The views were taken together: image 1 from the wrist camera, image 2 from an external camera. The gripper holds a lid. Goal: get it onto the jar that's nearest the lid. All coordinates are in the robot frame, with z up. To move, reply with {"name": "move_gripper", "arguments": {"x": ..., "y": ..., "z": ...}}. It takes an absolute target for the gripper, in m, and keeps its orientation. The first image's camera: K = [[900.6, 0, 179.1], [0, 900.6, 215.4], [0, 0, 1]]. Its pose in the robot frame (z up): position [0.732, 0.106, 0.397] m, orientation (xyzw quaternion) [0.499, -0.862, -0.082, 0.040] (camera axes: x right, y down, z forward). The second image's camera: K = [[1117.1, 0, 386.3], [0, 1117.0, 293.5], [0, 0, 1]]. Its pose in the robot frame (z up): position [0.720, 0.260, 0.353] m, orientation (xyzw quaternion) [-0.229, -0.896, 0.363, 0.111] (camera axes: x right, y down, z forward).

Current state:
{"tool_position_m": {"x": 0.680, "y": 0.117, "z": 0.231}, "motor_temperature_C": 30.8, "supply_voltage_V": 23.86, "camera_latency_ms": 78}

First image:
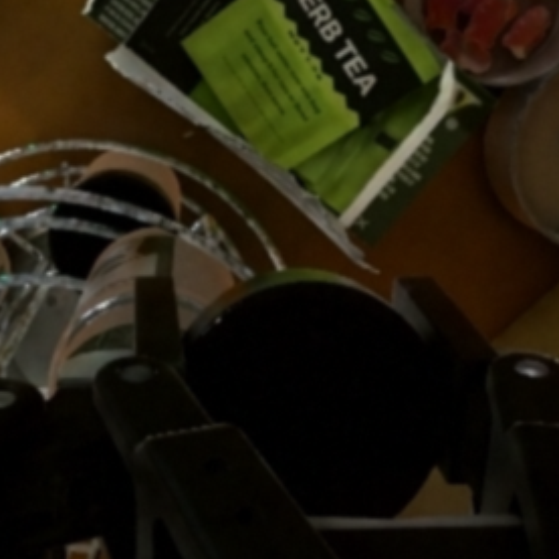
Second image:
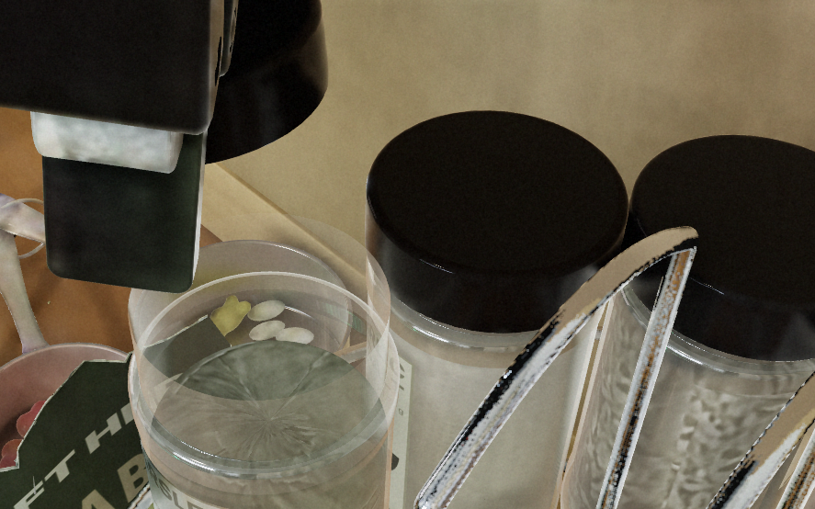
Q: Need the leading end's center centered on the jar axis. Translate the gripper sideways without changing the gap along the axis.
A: {"name": "move_gripper", "arguments": {"x": 0.682, "y": 0.147, "z": 0.231}}
